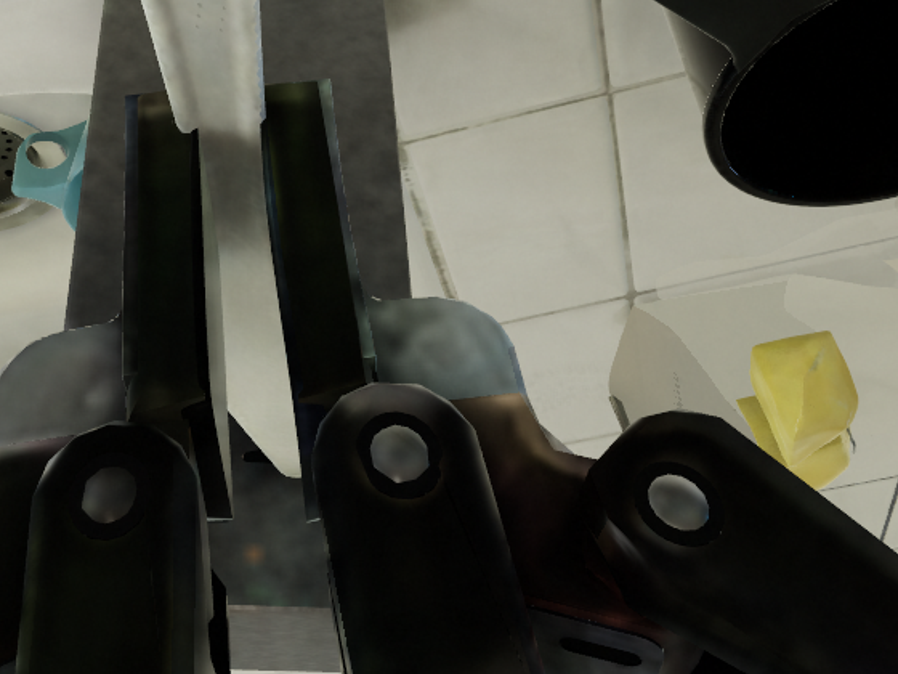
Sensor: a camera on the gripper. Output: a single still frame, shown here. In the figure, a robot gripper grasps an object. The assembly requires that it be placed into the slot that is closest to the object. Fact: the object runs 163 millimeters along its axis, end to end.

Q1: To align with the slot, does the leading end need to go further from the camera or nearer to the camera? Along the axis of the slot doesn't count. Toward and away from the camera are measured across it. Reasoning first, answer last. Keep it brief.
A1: Leading end at (299,476), slot at (277,456)
Gap along the axis ≈ 2.9 mm
Pushed straight in, it lands at (296,483)
Its miss has a component of 20.6 px nearer to the camera
Scale that way ≈ 5.97 px/mm
Offset = 20.6 / 5.97 = 3.5 mm
Final answer: further
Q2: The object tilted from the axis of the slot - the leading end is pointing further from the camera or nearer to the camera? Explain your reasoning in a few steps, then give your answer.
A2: Leading end at (299,476)
50 mm back along its center line: (271,316)
If it were straight, that would be at (349,310)
The difference has a component of 23.9 px nearer to the camera
At about 6.96 px/mm, that's 23.9 / 6.96 = 3.4 mm
Its rear end leans asin(3.4 / 50) = 4° that way, so its leading end points further from the camera
Final answer: further
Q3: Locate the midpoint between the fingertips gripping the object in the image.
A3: (228,153)
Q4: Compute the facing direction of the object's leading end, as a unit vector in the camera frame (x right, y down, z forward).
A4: [0.08, 0.63, 0.77]
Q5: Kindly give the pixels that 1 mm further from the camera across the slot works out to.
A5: 5.9
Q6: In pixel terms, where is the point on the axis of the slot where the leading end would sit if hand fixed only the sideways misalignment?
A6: (279,448)
